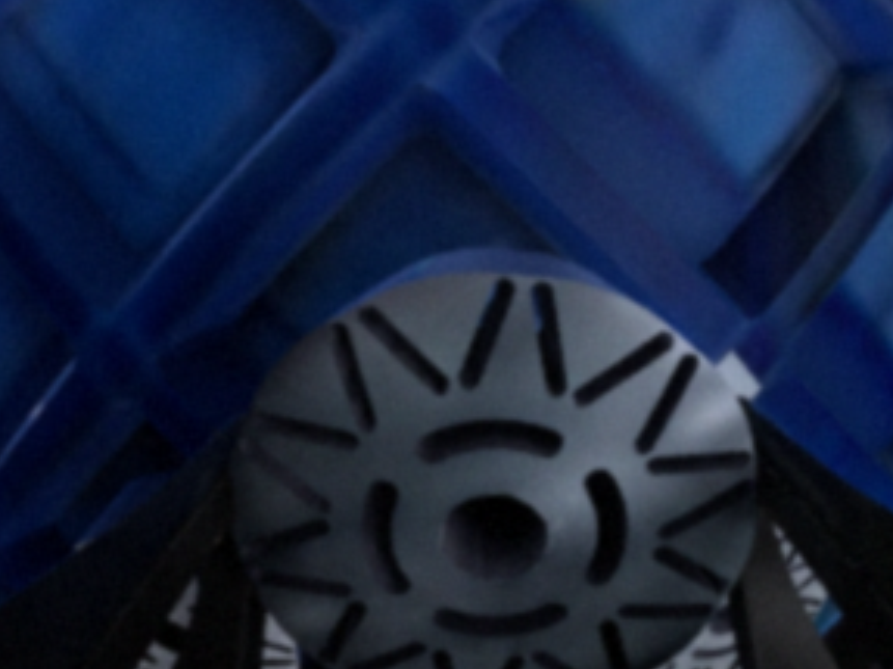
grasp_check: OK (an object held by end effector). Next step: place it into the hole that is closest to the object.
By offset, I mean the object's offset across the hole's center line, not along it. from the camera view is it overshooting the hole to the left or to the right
to the right
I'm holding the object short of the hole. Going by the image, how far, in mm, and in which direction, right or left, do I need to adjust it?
9.5 mm, left
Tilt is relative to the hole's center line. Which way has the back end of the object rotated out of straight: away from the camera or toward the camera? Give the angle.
Toward the camera, 5.1°
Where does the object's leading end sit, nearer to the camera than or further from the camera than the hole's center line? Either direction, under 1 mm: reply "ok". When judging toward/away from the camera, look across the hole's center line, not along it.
further
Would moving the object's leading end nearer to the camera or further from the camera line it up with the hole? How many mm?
nearer, 2.4 mm
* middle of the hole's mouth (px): (436,379)
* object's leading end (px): (492,435)
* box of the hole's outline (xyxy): [146, 70, 717, 609]
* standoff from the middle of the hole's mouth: 31.4 mm
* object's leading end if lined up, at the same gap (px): (442,434)
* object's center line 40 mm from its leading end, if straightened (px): (528,551)
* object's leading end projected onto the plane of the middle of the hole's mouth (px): (476,381)
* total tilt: 7.8°
